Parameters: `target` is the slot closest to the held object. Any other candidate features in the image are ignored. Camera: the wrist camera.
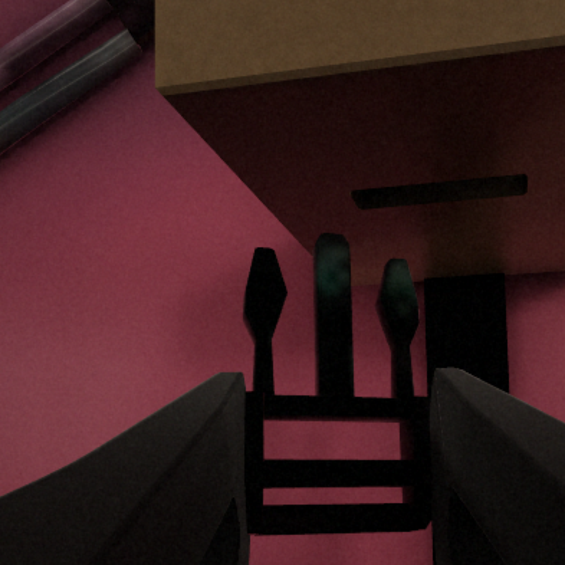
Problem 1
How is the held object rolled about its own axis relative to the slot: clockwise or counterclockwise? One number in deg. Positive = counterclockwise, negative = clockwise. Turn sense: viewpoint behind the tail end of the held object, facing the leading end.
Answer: -26

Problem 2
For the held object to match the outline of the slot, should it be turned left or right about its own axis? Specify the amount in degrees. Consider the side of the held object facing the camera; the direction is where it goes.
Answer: 26° left

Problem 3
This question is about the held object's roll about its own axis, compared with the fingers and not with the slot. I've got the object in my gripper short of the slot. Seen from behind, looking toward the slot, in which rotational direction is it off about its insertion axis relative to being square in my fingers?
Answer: Clockwise

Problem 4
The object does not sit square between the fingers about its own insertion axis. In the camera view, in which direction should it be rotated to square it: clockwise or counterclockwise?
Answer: Counterclockwise

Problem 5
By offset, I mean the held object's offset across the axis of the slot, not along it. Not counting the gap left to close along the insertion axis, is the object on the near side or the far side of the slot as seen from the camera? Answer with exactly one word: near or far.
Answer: near

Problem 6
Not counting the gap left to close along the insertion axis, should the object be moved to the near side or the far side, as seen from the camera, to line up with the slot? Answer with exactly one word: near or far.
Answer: far

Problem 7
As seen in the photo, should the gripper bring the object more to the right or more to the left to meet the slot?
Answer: It should bring it more to the right.

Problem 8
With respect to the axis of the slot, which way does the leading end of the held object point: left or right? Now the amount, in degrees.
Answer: 1° left

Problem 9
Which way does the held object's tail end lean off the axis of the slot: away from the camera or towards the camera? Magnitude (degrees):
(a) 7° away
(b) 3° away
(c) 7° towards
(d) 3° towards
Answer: c

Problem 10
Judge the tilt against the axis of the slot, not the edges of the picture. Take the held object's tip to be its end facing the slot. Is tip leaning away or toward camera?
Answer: away
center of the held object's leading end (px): [330, 238]
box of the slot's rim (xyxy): [347, 173, 528, 209]
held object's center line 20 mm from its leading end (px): [334, 397]
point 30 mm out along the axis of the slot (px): [445, 396]
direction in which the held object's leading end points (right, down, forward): [-0.04, -0.98, 0.20]
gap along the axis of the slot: 11.7 mm
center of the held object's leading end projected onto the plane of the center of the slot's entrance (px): [329, 146]
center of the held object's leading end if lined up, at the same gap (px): [441, 271]
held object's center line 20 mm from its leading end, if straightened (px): [334, 400]
